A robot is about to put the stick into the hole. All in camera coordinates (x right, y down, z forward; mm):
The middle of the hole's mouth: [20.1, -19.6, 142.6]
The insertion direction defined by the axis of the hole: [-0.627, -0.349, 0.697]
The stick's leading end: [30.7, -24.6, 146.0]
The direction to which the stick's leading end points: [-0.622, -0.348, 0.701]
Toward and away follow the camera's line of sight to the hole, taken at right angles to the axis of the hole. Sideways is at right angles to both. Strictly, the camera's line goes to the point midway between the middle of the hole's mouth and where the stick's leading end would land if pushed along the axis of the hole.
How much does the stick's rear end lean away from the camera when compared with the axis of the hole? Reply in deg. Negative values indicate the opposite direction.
0

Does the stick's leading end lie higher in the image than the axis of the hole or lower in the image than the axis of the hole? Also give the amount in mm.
7.2 mm higher

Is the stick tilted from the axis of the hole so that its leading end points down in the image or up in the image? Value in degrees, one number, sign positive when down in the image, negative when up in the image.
0

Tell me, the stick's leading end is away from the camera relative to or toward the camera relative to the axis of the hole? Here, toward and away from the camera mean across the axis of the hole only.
away
